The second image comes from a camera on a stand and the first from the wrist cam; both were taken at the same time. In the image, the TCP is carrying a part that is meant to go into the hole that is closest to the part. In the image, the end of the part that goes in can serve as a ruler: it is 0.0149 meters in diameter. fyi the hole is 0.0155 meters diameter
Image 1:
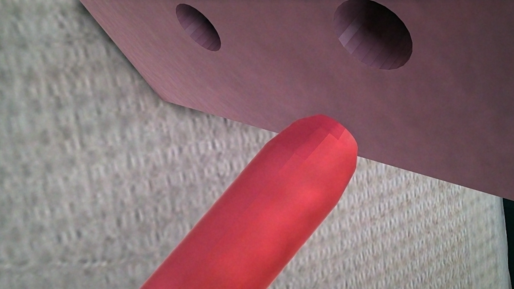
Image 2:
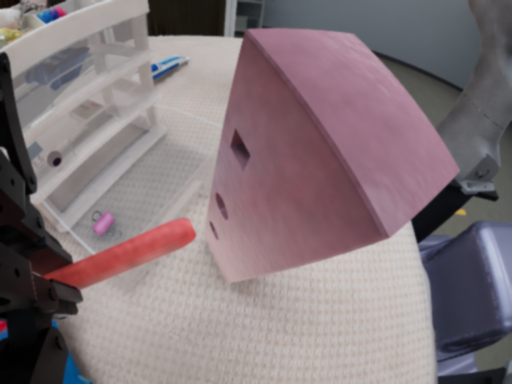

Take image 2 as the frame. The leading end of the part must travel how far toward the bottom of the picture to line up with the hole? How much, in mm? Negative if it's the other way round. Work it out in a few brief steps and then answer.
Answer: Leading end at [193, 227], hole at [221, 206]
Gap along the axis ≈ 18.3 mm
Pushed straight in, it lands at [226, 214]
Its miss has a component of 9.0 px toward the bottom of the picture
Scale that way ≈ 1.93 px/mm
Offset = 9.0 / 1.93 = 4.7 mm
Answer: -4.7

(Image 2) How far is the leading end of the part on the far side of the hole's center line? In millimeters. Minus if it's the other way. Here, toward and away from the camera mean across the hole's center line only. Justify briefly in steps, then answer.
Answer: Image 2: leading end at [193, 227], hole at [221, 206]
Image 1: leading end at [335, 133], hole at [371, 36]
Let g be the gap along the axis, d the offset away from image 2's camera, and s the offset downward in image 2
s ≈ 4.7 mm
In image 2 it looks 17.0 mm out along the axis: 0.97 g + 0.23 d = 17.0
In image 1 it looks 5.4 mm across the axis (right is positive): -0.85 d + 0.53 s = 5.4
Solving: g = 18.3 mm, d = -3.4 mm
Answer: -3.4

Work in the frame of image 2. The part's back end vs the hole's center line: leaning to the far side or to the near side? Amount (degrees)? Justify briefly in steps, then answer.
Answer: If it were straight, the part would be seen about 85° from end-on
It's seen about 90° from end-on
Its back end leans 90 - 85 = 5° to the far side, so its leading end points to the near side
Answer: far side, 5°

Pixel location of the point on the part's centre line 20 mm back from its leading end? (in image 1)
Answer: [256, 223]

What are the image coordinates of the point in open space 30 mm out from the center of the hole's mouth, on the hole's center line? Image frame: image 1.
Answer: [271, 162]

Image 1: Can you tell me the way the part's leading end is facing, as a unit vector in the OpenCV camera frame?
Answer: [0.66, -0.70, 0.27]

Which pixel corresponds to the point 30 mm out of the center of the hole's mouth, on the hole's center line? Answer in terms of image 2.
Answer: [168, 227]

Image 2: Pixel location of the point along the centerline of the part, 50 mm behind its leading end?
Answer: [105, 263]

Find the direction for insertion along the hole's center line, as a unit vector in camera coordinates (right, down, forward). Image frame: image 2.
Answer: [0.86, -0.34, 0.37]

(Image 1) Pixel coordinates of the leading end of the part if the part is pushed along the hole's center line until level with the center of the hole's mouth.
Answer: [390, 60]
